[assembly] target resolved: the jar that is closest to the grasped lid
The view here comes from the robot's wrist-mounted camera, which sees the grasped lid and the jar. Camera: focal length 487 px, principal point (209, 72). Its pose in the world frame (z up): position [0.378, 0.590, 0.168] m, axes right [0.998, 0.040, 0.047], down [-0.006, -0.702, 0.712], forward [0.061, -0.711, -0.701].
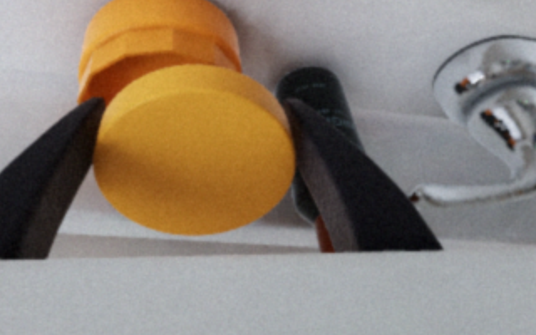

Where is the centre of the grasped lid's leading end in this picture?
(194, 142)

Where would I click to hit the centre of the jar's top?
(160, 109)

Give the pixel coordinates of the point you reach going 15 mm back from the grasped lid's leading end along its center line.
(195, 170)

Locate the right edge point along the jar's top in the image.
(240, 108)

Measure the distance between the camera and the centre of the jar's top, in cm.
20.3 cm

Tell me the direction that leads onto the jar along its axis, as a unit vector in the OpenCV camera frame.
[-0.05, -0.71, 0.70]

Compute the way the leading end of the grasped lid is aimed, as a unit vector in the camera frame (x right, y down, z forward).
[-0.03, -0.56, 0.83]

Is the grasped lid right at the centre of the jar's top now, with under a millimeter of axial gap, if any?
No

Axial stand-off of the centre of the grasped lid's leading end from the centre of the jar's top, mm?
17.1 mm

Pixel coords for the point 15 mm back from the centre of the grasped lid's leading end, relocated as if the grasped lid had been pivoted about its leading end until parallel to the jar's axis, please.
(196, 175)

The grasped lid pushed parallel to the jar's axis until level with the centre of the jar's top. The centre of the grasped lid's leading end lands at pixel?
(193, 108)

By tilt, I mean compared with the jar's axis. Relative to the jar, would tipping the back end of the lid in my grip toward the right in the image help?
Yes

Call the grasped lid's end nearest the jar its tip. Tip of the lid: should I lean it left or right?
Left.

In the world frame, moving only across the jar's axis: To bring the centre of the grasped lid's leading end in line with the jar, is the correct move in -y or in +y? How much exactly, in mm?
-y, 0.2 mm

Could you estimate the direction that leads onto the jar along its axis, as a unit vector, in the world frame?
[0.00, 0.00, -1.00]

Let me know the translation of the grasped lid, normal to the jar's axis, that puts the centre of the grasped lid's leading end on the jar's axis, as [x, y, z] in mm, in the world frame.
[-13.8, -0.2, 0.0]

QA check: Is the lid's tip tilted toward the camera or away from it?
The tip is tilted 11° away from the camera.

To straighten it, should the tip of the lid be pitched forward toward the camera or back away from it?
The tip should be pitched forward toward the camera.

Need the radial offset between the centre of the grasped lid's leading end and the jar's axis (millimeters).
13.8 mm
